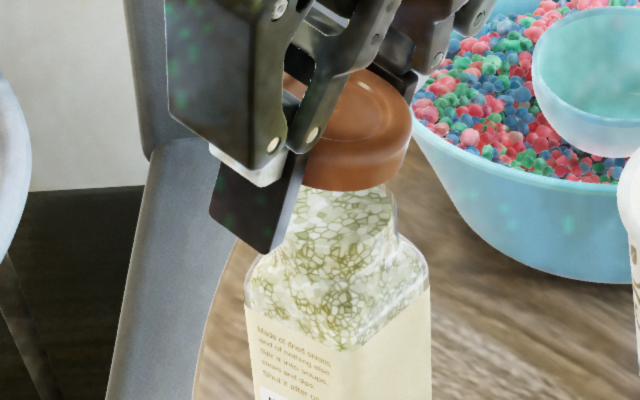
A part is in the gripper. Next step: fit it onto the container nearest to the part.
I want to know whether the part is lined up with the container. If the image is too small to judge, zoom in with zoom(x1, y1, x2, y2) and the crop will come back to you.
zoom(150, 60, 470, 380)
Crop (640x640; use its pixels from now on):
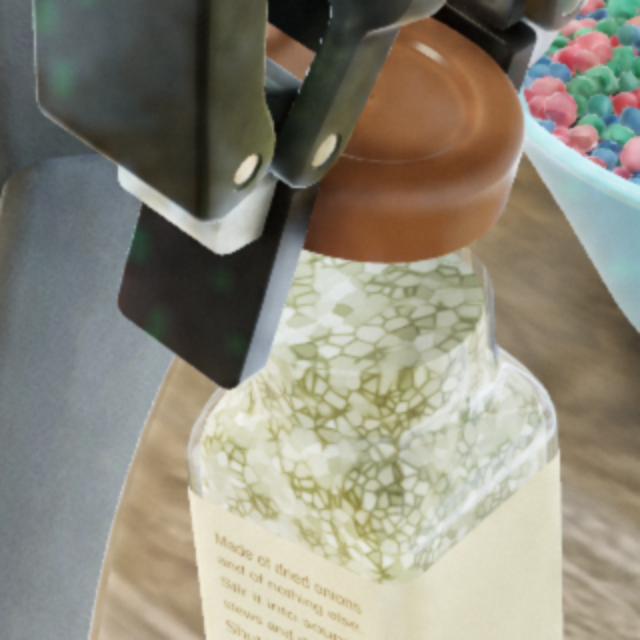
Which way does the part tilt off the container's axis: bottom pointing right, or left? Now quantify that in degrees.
Left, 14°
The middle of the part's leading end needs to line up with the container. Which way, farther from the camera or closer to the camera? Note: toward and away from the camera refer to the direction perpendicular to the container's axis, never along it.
Farther
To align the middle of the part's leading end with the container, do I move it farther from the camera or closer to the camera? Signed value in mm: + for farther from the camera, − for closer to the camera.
7.9
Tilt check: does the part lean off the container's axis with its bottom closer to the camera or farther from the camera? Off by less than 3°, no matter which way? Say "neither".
Farther
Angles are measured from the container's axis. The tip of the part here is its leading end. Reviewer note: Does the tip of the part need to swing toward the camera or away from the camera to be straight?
The tip needs to swing 4° toward the camera.
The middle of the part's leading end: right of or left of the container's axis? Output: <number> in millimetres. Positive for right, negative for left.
-1.0
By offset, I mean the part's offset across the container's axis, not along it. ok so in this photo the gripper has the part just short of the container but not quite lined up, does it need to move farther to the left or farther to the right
farther to the right
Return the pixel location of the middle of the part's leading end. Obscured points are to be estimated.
[347, 157]
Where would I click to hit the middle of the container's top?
[364, 295]
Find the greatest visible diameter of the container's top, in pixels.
257 px
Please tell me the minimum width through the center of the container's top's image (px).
152 px
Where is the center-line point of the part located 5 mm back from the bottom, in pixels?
[355, 128]
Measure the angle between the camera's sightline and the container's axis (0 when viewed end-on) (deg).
54°
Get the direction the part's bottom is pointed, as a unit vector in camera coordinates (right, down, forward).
[-0.19, 0.76, 0.62]
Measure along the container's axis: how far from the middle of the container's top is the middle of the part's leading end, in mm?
28.6 mm
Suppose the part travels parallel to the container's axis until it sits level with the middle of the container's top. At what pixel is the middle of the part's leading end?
[359, 328]
